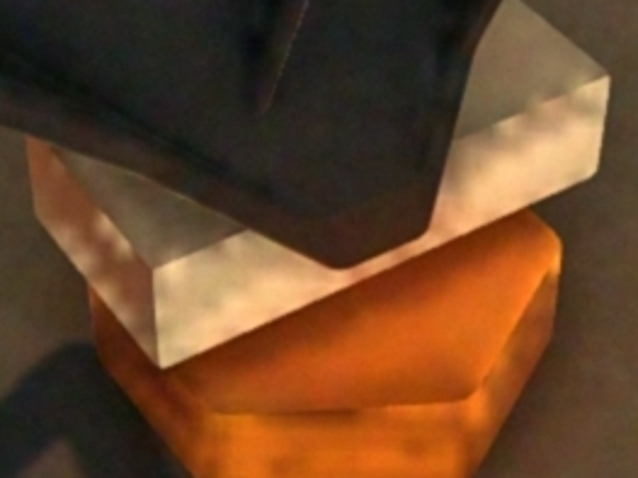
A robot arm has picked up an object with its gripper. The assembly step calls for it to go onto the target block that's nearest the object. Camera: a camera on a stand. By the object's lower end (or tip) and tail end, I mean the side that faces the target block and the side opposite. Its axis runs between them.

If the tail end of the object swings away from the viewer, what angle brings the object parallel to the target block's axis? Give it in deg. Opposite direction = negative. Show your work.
If it were straight, the object would be seen about 48° from end-on
It's seen about 49° from end-on
Its tail end leans 49 - 48 = 1° away from the viewer, so its lower end points toward the viewer
=> -1

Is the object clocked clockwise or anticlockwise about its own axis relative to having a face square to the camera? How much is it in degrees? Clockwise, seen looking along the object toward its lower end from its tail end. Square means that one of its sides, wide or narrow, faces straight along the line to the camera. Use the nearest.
33° anticlockwise

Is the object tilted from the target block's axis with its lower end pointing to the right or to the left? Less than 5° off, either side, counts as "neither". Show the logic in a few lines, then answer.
Lower end at (317,197)
10 mm back along its center line: (318,128)
If it were straight, that would be at (317,128)
The difference has a component of 1.4 px to the right
At about 9.13 px/mm, that's 1.4 / 9.13 = 0.2 mm
Its tail end leans asin(0.2 / 10) = 1° that way, so its lower end points to the left
=> neither

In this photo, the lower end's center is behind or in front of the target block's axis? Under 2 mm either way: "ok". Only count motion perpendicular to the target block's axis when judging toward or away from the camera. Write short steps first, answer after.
Lower end at (317,197), target block at (325,251)
Gap along the axis ≈ 3.0 mm
Pushed straight on, it lands at (318,217)
Its miss has a component of 34.6 px away from the viewer
Scale that way ≈ 5.99 px/mm
Offset = 34.6 / 5.99 = 5.8 mm
=> behind

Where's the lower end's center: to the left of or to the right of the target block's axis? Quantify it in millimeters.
0.8 mm left
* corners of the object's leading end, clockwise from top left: (31,217), (451,47), (600,177), (158,376)
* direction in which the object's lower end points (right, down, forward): [0.02, 0.70, 0.71]
